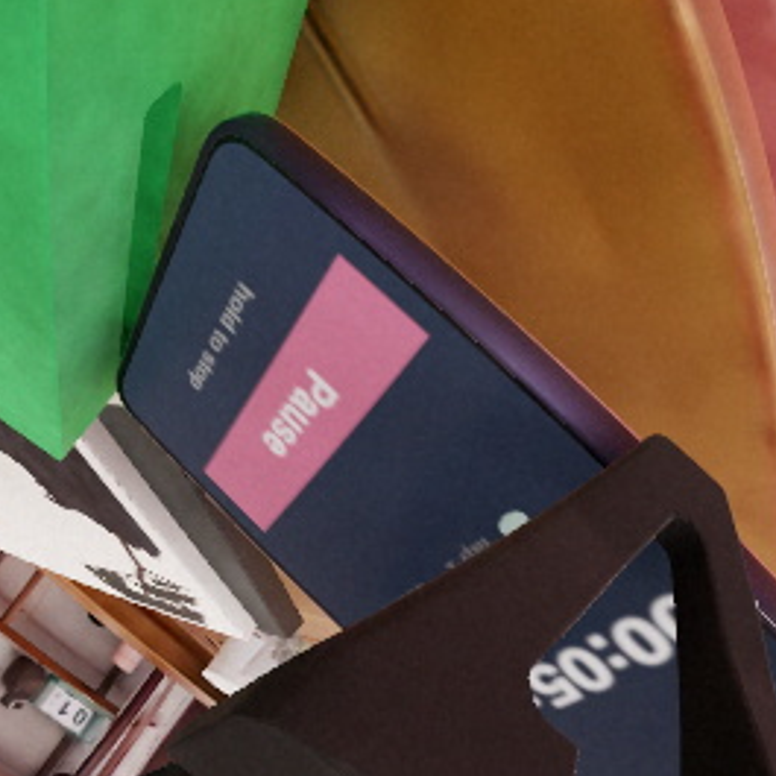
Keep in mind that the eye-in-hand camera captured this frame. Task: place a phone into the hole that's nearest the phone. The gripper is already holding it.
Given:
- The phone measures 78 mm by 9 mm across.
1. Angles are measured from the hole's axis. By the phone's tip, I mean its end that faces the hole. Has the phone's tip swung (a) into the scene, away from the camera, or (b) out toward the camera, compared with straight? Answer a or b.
a
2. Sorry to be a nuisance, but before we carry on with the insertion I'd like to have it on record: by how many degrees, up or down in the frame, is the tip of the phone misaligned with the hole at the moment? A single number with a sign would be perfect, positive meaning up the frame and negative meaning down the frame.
+12°
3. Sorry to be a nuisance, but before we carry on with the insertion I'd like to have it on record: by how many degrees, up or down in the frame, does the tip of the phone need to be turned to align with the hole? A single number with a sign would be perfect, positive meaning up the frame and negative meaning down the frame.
-12°
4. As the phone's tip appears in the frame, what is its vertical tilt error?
Tip tilted up
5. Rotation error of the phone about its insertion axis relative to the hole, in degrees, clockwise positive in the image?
+13
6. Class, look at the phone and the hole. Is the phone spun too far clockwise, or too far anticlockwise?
clockwise
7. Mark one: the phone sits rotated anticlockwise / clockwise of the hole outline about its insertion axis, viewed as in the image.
clockwise
